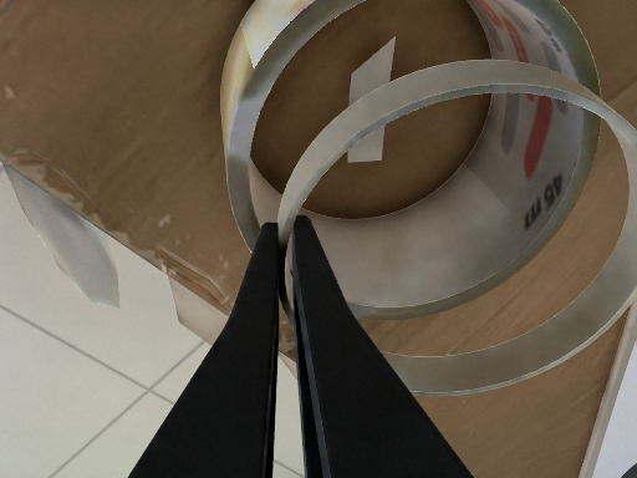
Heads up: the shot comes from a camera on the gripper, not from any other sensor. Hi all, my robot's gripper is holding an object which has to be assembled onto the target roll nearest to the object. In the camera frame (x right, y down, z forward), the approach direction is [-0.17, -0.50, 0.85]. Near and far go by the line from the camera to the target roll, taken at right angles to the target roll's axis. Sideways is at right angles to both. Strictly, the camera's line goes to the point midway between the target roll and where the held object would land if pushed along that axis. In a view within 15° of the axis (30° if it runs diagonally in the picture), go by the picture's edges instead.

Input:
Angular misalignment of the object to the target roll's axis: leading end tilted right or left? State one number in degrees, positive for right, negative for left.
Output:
8
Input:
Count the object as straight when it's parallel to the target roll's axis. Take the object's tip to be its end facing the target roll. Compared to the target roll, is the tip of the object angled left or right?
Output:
Right.
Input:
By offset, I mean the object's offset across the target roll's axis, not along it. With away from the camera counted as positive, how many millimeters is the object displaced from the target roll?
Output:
16.7 mm
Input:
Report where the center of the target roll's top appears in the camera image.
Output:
(421, 169)
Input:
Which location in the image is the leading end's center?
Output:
(455, 237)
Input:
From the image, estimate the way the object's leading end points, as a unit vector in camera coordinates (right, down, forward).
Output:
[-0.05, -0.58, 0.82]
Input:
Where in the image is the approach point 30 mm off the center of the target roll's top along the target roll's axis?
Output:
(472, 232)
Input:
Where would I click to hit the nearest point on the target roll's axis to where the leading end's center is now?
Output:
(430, 181)
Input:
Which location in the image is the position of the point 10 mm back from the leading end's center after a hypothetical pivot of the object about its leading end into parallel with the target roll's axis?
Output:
(471, 259)
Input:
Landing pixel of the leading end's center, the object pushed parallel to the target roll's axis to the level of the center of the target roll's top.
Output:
(444, 223)
